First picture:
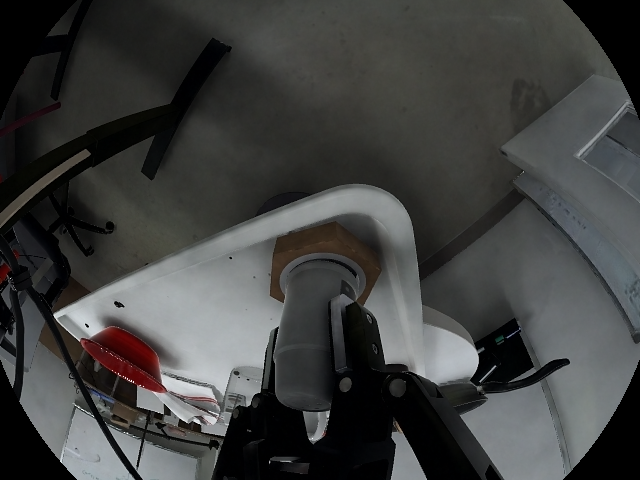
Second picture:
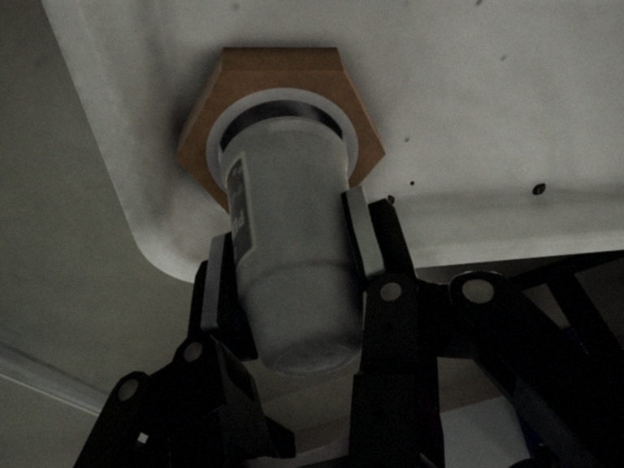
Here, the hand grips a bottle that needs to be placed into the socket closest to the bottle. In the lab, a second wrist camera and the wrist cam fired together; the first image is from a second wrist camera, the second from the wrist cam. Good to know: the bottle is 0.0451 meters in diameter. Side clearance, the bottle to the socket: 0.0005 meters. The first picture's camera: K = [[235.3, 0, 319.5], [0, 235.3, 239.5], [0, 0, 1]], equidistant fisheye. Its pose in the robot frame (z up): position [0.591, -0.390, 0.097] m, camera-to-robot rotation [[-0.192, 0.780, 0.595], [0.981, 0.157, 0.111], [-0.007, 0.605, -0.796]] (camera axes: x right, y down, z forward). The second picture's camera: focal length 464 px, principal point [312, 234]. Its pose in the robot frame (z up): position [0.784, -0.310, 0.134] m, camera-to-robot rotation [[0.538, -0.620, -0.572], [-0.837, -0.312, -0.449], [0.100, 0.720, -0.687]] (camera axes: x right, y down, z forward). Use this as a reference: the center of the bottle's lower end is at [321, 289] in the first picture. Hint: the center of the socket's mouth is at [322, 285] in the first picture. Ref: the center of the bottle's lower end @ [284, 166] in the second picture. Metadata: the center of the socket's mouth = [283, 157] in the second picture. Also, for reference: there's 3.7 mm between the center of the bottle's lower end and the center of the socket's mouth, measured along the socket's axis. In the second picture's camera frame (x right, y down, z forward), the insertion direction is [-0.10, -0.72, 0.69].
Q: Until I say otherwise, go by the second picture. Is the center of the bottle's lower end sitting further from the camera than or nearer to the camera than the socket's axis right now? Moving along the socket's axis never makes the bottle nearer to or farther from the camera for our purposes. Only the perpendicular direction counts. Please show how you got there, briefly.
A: The second picture: leading end at [284, 166], socket at [283, 157]
The first picture: leading end at [321, 289], socket at [322, 285]
Let g be the gap along the axis, d the offset away from the second picture's camera, and s the offset to the right in the second picture
s ≈ 0.2 mm
In the second picture it looks 3.1 mm out along the axis: 0.6 g + 0.8 d = 3.1
In the first picture it looks 2.1 mm out along the axis: 0.75 g - 0.61 d + 0.26 s = 2.1
Solving: g = 3.7 mm, d = 1.1 mm
So: further

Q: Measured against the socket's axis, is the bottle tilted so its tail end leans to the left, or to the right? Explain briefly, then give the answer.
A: Leading end at [284, 166]
50 mm back along its center line: [302, 286]
If it were straight, that would be at [295, 275]
The difference has a component of 6.0 px to the right
At about 3.48 px/mm, that's 6.0 / 3.48 = 1.7 mm
Its tail end leans asin(1.7 / 50) = 2° that way, so its leading end points to the left
So: right

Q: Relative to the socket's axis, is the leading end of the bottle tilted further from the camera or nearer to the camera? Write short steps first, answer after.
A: If it were straight, the bottle would be seen about 38° from end-on
It's seen about 45° from end-on
Its tail end leans 45 - 38 = 7° further from the camera, so its leading end points nearer to the camera
So: nearer
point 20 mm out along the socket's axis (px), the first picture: [322, 311]
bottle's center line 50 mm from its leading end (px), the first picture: [313, 360]
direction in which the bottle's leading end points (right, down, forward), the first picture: [0.09, -0.52, 0.85]
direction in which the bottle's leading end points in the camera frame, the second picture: [-0.14, -0.79, 0.59]
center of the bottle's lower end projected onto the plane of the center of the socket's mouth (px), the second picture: [284, 159]
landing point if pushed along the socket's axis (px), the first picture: [321, 284]
